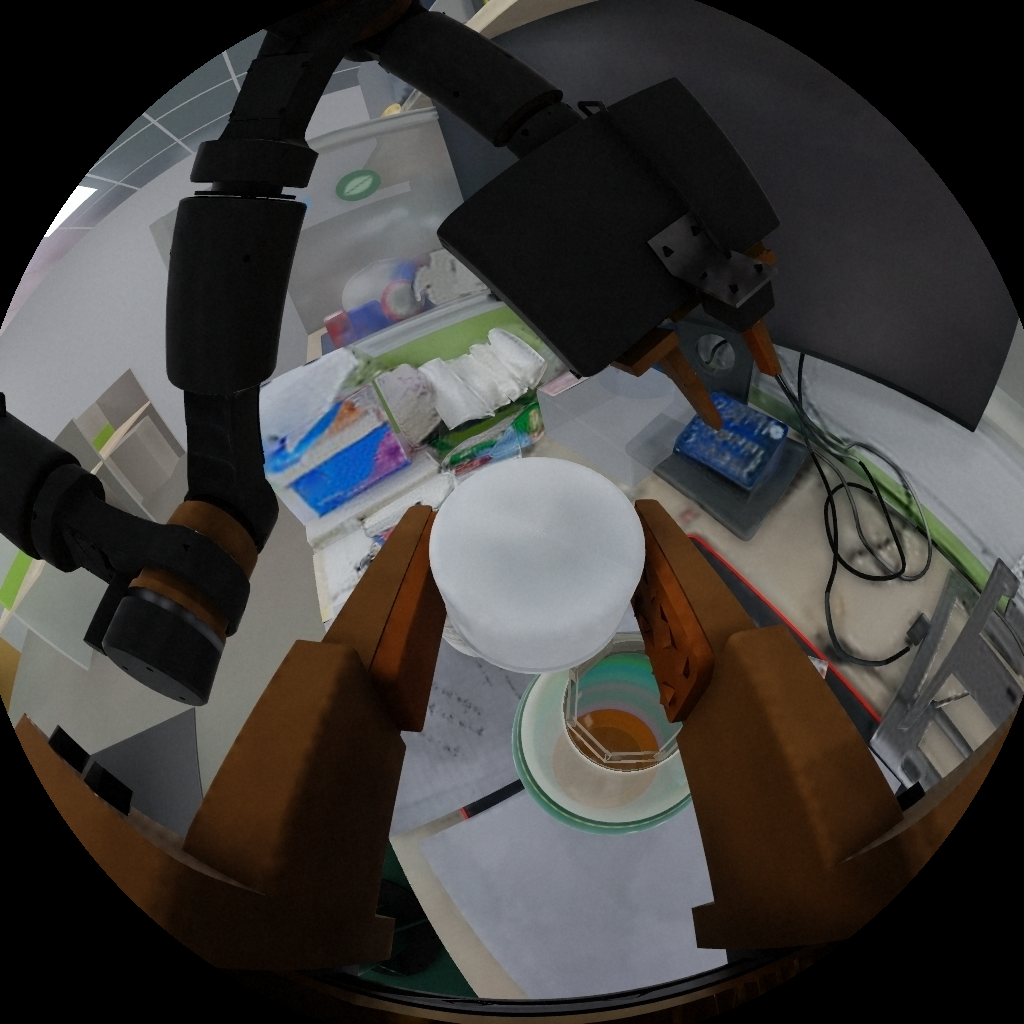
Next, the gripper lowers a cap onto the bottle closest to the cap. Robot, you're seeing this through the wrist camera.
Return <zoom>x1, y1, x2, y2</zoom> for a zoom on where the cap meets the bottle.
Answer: <zoom>270, 410, 770, 910</zoom>
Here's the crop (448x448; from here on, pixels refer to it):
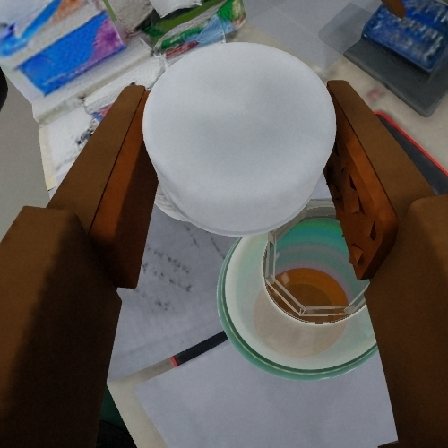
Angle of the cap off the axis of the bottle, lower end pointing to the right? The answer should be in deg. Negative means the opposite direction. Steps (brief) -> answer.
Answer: Lower end at (238, 157)
10 mm back along its center line: (239, 129)
If it were straight, that would be at (230, 125)
The difference has a component of 9.2 px to the right
At about 6.18 px/mm, that's 9.2 / 6.18 = 1.5 mm
Its top leans asin(1.5 / 10) = 9° that way, so its lower end points to the left
Answer: -9
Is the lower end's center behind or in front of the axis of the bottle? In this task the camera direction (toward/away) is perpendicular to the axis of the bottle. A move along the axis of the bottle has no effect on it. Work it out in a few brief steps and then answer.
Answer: Lower end at (238, 157), bottle at (327, 253)
Gap along the axis ≈ 11.3 mm
Pushed straight on, it lands at (246, 183)
Its miss has a component of 76.5 px away from the viewer
Scale that way ≈ 4.62 px/mm
Offset = 76.5 / 4.62 = 16.6 mm
Answer: behind
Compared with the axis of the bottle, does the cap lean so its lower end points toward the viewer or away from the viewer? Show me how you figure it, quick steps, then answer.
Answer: Lower end at (238, 157)
10 mm back along its center line: (239, 129)
If it were straight, that would be at (230, 125)
The difference has a component of 3.9 px toward the viewer
At about 5.05 px/mm, that's 3.9 / 5.05 = 0.8 mm
Its top leans asin(0.8 / 10) = 5° that way, so its lower end points away from the viewer
Answer: away
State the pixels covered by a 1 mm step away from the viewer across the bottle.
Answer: 5.0
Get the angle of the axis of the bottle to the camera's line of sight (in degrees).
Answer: 15°
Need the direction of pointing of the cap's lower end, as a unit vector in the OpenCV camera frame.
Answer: [0.05, 0.61, 0.79]
